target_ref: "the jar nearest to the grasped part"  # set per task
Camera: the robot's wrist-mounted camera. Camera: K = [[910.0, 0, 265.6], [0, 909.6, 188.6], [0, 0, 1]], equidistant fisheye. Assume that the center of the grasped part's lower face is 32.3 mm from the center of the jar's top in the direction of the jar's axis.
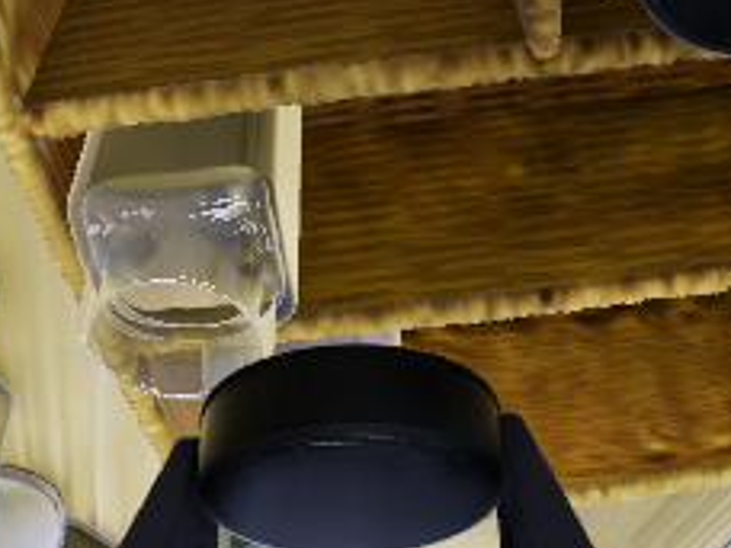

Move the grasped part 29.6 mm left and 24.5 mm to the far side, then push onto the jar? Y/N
No. Tilt the grasped part's back end 6 degrees to the near side, pivoting on its leading end. Then make that move, and slide it straight on.
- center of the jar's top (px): [173, 344]
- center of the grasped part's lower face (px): [350, 423]
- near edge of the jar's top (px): [171, 275]
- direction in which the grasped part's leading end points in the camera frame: [0.03, -0.73, 0.68]
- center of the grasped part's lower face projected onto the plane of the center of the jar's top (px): [345, 263]
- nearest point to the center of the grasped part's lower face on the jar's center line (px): [154, 493]
